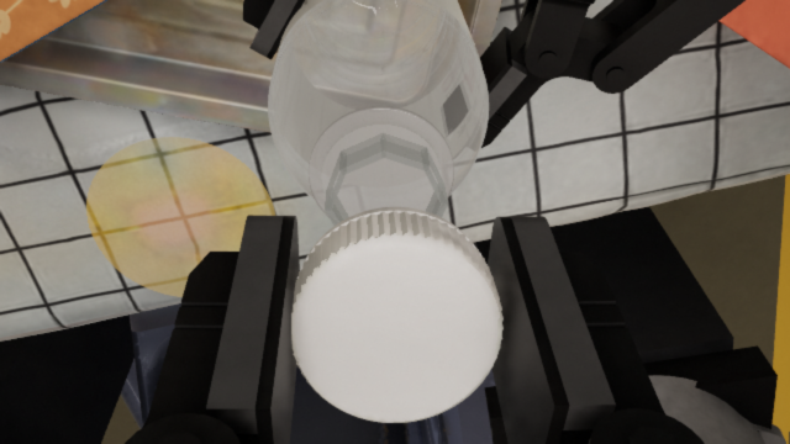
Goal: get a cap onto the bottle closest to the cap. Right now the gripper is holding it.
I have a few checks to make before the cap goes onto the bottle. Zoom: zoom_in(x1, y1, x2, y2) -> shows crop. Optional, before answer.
zoom_in(200, 0, 630, 430)
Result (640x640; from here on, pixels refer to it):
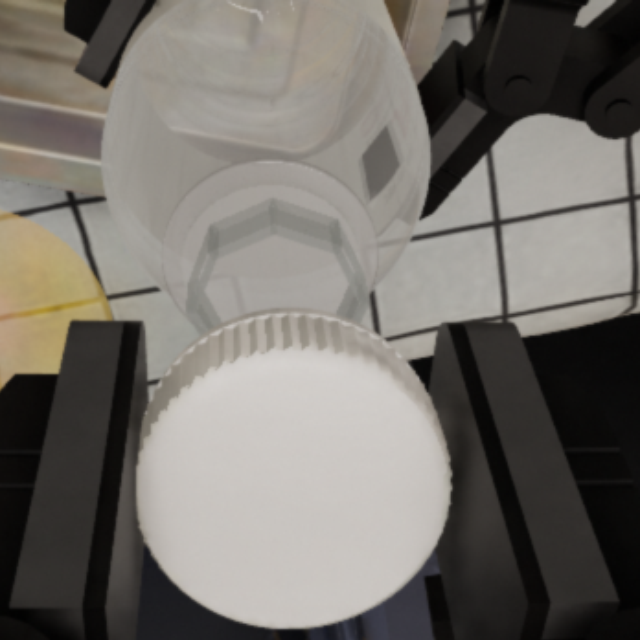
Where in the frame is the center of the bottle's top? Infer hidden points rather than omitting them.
[278, 306]
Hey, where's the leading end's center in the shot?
[288, 442]
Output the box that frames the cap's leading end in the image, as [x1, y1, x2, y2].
[142, 305, 431, 567]
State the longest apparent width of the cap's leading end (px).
290 px
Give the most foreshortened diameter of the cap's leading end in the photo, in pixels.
260 px
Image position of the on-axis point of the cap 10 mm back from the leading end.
[293, 489]
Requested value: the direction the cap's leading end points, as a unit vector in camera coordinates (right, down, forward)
[-0.05, -0.35, 0.94]
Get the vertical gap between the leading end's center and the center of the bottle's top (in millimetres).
39.1 mm
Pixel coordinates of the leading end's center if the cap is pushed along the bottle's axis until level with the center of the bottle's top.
[278, 263]
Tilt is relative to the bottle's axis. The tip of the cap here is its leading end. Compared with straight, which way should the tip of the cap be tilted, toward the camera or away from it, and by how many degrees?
Toward the camera, 11°
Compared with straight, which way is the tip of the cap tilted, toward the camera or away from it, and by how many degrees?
Away from the camera, 11°
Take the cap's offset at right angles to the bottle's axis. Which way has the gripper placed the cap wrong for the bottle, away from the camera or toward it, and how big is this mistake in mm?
Toward the camera, 6.5 mm.
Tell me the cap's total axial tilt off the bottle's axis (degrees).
11°
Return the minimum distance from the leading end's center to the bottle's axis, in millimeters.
6.5 mm
